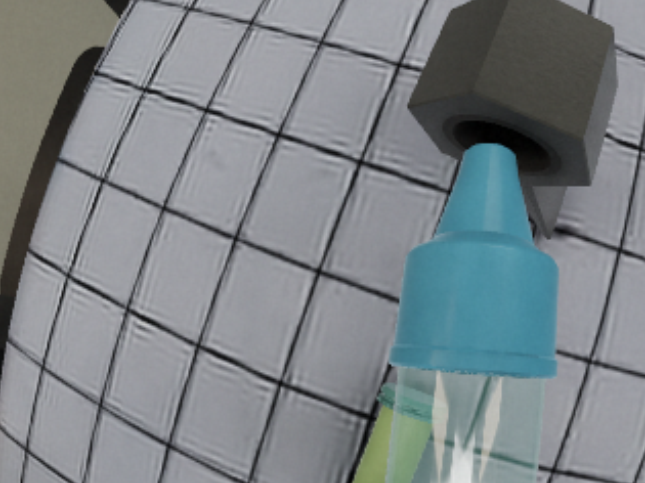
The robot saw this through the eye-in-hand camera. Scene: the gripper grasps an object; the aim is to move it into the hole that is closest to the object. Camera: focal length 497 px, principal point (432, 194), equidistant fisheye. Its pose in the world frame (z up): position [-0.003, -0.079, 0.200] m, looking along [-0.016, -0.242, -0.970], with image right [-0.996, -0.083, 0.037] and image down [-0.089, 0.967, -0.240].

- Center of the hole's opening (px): (501, 147)
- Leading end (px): (490, 152)
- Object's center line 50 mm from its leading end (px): (471, 384)
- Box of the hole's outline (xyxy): [452, 120, 551, 171]
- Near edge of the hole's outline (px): (508, 127)
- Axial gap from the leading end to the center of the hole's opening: 9 mm
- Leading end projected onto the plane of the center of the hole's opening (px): (502, 118)
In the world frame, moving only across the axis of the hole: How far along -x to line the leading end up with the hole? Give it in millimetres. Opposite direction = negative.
3
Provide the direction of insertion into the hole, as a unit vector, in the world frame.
[-0.28, -0.96, 0.00]
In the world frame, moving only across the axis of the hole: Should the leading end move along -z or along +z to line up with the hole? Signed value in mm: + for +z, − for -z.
-17
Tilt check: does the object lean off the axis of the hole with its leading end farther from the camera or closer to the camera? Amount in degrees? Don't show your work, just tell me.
Farther, 7 degrees
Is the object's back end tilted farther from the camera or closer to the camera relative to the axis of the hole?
Closer
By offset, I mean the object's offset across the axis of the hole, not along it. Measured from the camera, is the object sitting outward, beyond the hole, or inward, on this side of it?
Inward
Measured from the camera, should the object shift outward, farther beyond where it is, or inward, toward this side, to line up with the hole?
Outward
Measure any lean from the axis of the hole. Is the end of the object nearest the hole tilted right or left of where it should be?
left
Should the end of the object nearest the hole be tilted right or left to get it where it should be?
right
